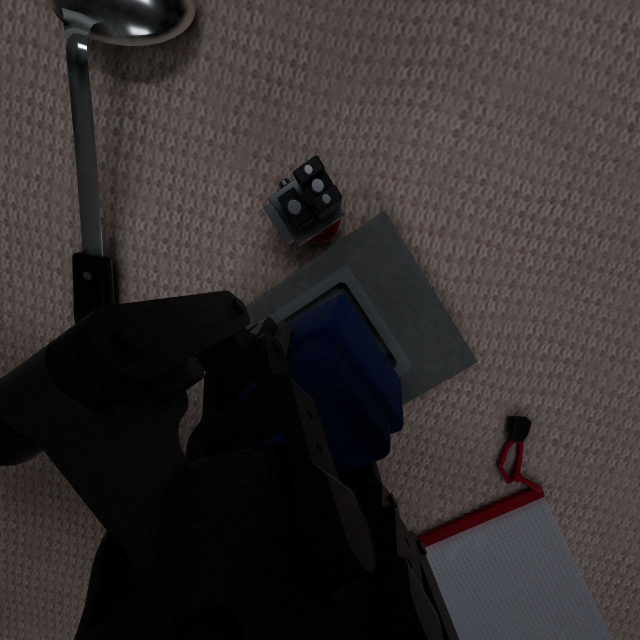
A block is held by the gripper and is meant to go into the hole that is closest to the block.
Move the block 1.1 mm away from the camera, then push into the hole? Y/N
No. That move goes the wrong way. Swing the block's rear end 8 deg right and 12 deg towards the camera, pivoting on its leading end. Move the block 1.1 mm towards the camera. Then slide it straight in.
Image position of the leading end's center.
(326, 362)
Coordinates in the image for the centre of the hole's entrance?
(327, 351)
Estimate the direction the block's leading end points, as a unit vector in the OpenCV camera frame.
[0.20, -0.38, 0.91]
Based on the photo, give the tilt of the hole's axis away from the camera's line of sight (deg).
17 deg
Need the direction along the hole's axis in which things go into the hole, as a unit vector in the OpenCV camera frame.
[0.05, -0.20, 0.98]
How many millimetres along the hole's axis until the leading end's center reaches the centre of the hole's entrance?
16.4 mm
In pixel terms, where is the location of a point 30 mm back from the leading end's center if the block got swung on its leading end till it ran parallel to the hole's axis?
(324, 383)
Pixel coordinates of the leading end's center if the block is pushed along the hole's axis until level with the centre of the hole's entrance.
(327, 353)
